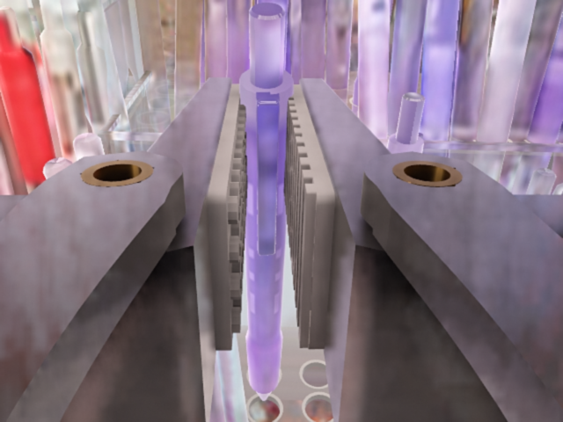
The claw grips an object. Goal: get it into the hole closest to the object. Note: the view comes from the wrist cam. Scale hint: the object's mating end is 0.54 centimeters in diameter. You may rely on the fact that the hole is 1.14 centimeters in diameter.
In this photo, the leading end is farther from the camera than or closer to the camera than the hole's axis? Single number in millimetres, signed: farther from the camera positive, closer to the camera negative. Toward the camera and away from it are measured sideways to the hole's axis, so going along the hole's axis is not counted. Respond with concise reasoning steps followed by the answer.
Leading end at (263, 399), hole at (264, 408)
Gap along the axis ≈ 1.0 mm
Pushed straight in, it lands at (263, 401)
Its miss has a component of 7.5 px farther from the camera
Scale that way ≈ 2.4 px/mm
Offset = 7.5 / 2.4 = 3.1 mm
So: 3.1
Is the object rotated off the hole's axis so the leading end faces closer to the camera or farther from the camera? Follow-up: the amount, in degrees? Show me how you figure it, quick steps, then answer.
If it were straight, the object would be seen about 35° from end-on
It's seen about 24° from end-on
Its upper end leans 35 - 24 = 11° closer to the camera, so its leading end points farther from the camera
So: Farther, 11°
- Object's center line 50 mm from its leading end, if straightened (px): (264, 300)
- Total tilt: 11°
